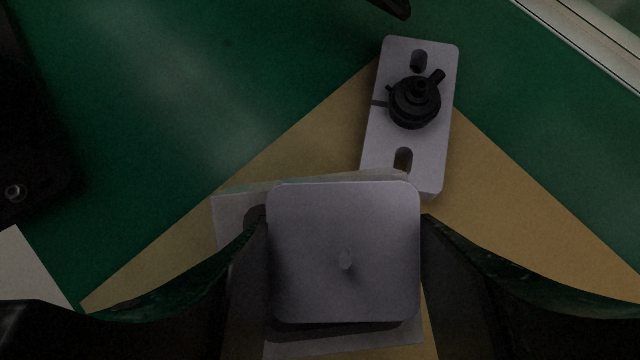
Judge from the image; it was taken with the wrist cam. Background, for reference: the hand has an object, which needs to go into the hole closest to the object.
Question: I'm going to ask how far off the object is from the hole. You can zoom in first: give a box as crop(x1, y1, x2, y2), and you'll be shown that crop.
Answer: crop(230, 10, 580, 360)
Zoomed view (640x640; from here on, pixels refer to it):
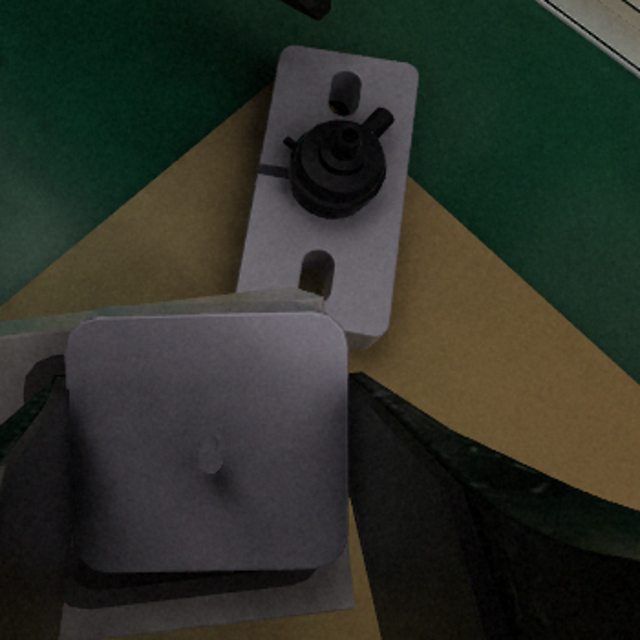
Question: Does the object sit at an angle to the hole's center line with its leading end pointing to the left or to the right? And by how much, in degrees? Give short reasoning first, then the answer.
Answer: Leading end at (203, 417)
30 mm back along its center line: (210, 460)
If it were straight, that would be at (213, 458)
The difference has a component of 3.6 px to the left
At about 5.47 px/mm, that's 3.6 / 5.47 = 0.7 mm
Its back end leans asin(0.7 / 30) = 1° that way, so its leading end points to the right
Answer: Right, 1 degree
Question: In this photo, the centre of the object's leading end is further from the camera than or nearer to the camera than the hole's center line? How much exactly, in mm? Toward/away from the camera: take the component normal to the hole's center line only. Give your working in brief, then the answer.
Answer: Leading end at (203, 417), hole at (174, 472)
Gap along the axis ≈ 4.7 mm
Pushed straight in, it lands at (202, 412)
Its miss has a component of 55.3 px nearer to the camera
Scale that way ≈ 4.18 px/mm
Offset = 55.3 / 4.18 = 13.2 mm
Answer: Nearer, 13.2 mm
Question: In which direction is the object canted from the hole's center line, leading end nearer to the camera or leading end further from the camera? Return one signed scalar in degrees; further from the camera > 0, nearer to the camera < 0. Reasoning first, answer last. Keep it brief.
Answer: If it were straight, the object would be seen about 15° from end-on
It's seen about 15° from end-on
Its back end leans 15 - 15 = 0°
Answer: 0
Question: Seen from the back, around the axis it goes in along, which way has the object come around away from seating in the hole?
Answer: Clockwise
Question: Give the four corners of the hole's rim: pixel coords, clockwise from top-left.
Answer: (40, 375), (281, 346), (305, 566), (71, 594)
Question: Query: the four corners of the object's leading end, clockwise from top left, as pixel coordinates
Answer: (77, 306), (325, 300), (326, 526), (87, 530)
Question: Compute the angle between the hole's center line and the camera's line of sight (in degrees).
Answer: 18 degrees
